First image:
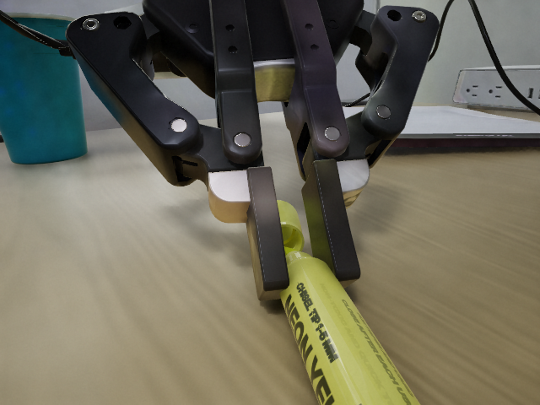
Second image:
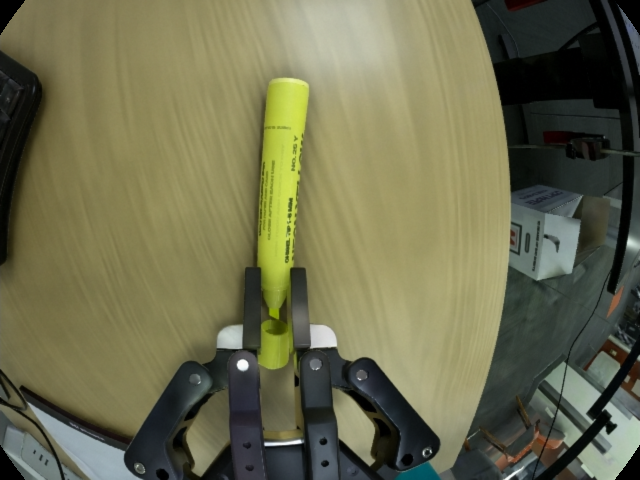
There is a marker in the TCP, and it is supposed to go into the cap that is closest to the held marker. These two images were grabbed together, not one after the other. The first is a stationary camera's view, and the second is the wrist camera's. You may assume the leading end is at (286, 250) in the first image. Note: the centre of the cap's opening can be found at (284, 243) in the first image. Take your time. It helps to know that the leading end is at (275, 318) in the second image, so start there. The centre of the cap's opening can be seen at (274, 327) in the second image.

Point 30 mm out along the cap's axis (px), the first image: (299, 285)
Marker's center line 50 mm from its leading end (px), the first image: (332, 344)
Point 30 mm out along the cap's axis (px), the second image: (279, 276)
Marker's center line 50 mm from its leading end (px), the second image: (279, 223)
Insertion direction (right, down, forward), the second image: [-0.15, 0.95, 0.27]
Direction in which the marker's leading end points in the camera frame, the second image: [-0.09, 0.96, 0.27]
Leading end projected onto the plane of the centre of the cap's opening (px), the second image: (275, 327)
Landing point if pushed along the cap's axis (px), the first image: (283, 243)
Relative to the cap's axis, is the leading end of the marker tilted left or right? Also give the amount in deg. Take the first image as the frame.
Left, 3°
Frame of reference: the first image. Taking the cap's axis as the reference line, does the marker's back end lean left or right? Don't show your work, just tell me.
Right
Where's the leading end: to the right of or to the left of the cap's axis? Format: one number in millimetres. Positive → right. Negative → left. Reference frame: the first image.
0
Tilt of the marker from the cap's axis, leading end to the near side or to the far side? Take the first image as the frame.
Near side
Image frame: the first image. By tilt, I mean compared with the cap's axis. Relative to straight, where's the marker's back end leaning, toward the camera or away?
It's leaning away from the camera.
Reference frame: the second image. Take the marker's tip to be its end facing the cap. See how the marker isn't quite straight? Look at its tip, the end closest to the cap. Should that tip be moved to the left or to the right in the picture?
Left
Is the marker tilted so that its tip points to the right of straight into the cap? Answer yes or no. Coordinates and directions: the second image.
yes
